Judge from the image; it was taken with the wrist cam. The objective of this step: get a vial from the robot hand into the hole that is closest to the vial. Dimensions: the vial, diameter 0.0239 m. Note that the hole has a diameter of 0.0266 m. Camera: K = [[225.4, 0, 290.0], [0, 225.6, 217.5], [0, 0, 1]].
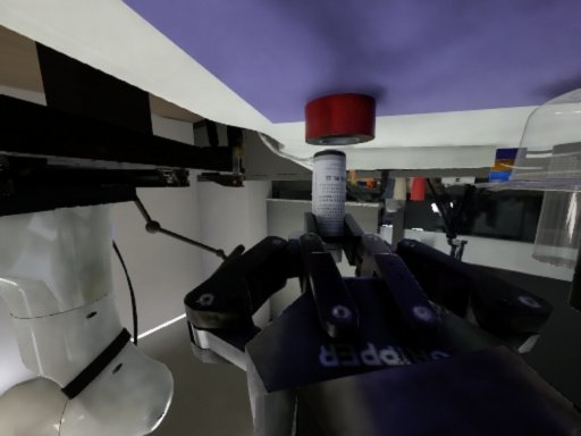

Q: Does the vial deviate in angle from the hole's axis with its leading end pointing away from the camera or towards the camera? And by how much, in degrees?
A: away, 9.6 degrees
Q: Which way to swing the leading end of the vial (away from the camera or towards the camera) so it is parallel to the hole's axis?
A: towards
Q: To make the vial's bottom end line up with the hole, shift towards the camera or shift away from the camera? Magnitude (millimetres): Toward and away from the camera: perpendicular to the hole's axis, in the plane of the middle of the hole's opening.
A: Hard to tell from this view: probably between 6 mm towards and 17 mm away. A closer look or another angle would help.
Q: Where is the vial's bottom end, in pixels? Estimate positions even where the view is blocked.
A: (329,154)
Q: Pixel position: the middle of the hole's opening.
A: (339,141)
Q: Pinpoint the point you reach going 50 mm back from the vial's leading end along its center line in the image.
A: (328,222)
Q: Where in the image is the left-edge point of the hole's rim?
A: (321,142)
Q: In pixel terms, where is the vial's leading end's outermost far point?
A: (329,158)
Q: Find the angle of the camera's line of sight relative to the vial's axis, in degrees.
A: 74.8 degrees
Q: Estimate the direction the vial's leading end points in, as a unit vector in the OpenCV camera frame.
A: [0.02, -1.00, -0.01]
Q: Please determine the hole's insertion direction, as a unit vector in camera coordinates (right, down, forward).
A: [-0.02, -0.99, -0.17]
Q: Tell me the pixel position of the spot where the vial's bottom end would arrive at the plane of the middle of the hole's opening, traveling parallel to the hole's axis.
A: (329,139)
